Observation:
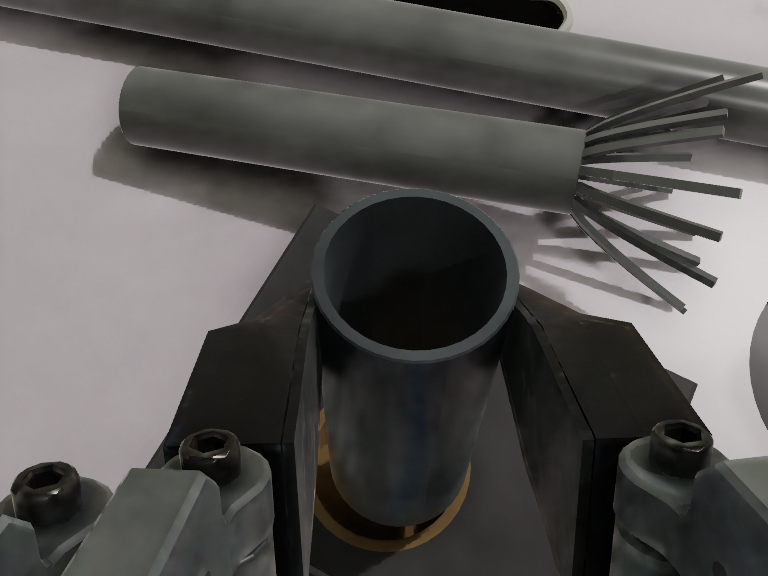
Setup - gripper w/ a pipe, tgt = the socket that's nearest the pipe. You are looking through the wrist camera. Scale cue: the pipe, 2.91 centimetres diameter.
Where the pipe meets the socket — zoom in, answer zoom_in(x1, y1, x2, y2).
zoom_in(150, 106, 620, 576)
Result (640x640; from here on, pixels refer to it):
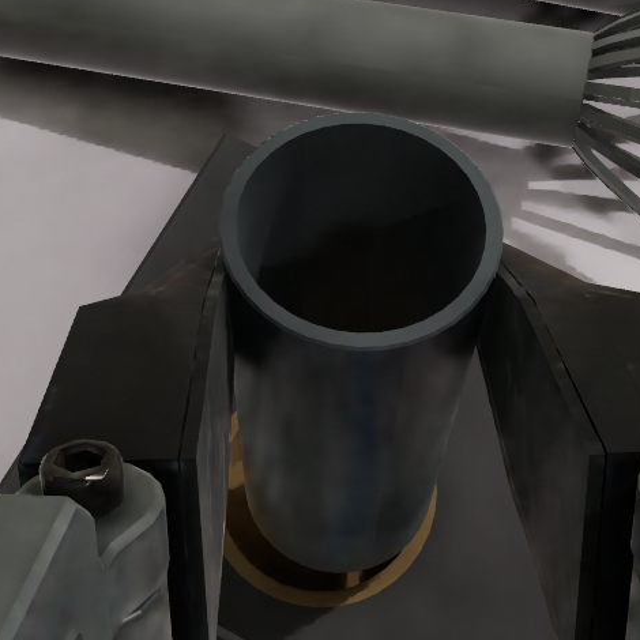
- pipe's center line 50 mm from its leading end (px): (351, 328)
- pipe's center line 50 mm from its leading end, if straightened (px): (355, 384)
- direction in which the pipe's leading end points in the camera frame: [-0.02, 0.53, 0.85]
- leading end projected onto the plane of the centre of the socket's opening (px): (337, 488)
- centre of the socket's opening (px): (320, 486)
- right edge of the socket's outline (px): (422, 486)
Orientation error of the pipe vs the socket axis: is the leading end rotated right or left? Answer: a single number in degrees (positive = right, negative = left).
0
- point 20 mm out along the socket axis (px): (324, 456)
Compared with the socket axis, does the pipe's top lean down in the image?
no
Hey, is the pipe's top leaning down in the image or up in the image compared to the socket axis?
up
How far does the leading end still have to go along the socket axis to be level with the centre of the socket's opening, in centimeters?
Hard to tell when looking along the axis: about 0.00 to 1.10 cm. A side view would help.
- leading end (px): (338, 480)
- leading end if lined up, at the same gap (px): (321, 477)
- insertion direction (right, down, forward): [-0.02, 0.41, 0.91]
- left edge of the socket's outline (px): (218, 485)
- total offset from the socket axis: 0.27 cm
